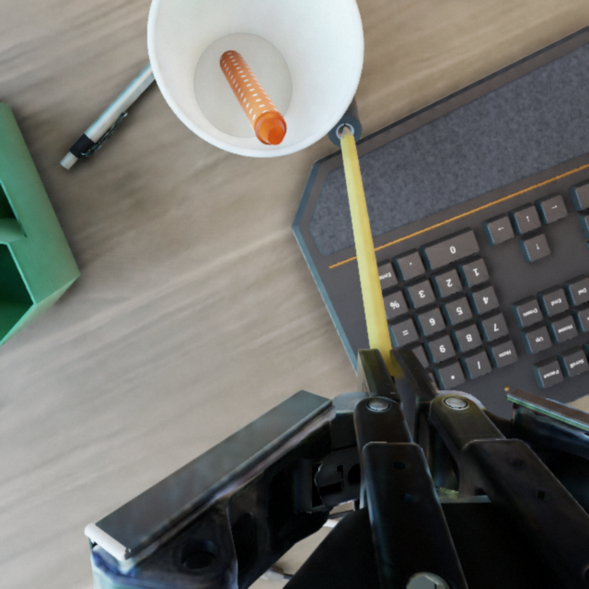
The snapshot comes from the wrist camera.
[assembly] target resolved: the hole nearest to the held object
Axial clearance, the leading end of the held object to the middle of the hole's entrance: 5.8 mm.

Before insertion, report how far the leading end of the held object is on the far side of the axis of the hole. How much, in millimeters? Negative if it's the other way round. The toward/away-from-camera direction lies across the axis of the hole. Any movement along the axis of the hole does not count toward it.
-7.5
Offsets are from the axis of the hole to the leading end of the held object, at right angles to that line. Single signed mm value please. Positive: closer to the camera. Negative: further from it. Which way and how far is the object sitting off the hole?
7.5
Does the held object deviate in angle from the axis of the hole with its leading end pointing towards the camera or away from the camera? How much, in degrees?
towards, 3°
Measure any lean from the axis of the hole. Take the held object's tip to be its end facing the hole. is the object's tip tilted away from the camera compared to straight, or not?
no
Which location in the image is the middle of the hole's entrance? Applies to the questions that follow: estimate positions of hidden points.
[345, 132]
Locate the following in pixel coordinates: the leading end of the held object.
[344, 124]
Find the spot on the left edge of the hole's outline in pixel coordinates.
[337, 133]
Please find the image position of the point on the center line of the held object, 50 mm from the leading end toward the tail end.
[354, 180]
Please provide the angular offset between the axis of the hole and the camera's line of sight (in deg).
28°
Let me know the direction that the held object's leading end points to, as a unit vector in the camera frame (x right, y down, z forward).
[-0.02, -0.75, 0.67]
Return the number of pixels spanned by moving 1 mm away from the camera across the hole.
1.7
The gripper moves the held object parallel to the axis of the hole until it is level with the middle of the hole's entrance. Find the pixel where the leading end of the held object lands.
[344, 119]
